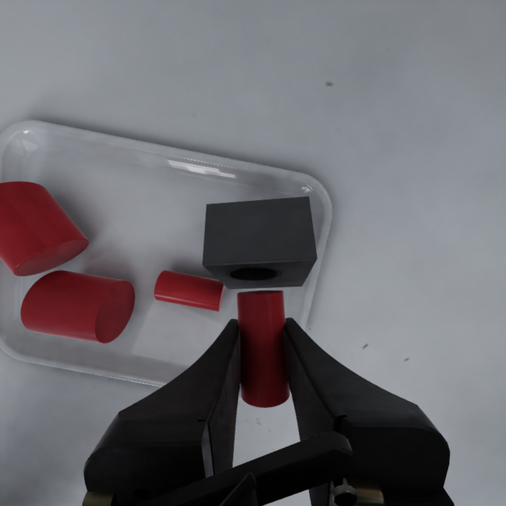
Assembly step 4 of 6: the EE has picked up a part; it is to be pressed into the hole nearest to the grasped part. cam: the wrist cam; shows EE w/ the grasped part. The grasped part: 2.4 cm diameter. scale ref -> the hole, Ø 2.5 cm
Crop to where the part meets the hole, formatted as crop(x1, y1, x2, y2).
crop(170, 230, 370, 430)
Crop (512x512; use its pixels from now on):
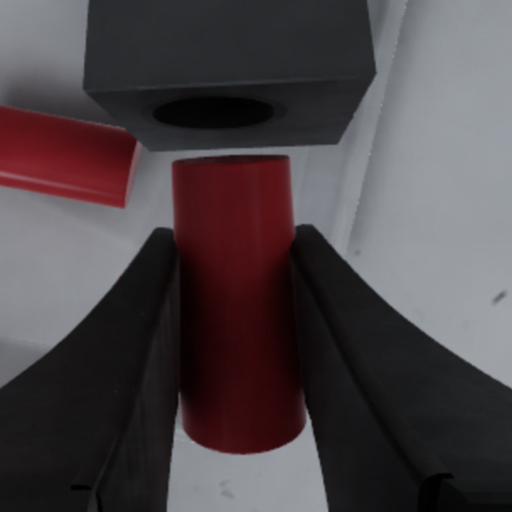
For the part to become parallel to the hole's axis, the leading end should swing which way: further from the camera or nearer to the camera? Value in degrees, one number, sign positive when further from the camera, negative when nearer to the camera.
14
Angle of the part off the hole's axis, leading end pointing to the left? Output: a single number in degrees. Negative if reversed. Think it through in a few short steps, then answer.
Leading end at [230, 158]
30 mm back along its center line: [238, 314]
If it were straight, that would be at [235, 323]
The difference has a component of 3.7 px to the right
At about 5.3 px/mm, that's 3.7 / 5.3 = 0.7 mm
Its rear end leans asin(0.7 / 30) = 1° that way, so its leading end points to the left
Answer: 1
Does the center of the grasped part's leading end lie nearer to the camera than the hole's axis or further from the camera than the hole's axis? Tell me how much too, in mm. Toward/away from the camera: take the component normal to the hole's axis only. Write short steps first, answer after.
Leading end at [230, 158], hole at [214, 114]
Gap along the axis ≈ 8.4 mm
Pushed straight in, it lands at [229, 117]
Its miss has a component of 3.5 px further from the camera
Scale that way ≈ 1.25 px/mm
Offset = 3.5 / 1.25 = 2.8 mm
Answer: further, 2.8 mm
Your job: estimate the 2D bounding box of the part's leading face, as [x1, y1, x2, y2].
[171, 154, 290, 163]
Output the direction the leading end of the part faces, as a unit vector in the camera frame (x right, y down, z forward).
[-0.05, -0.99, 0.12]
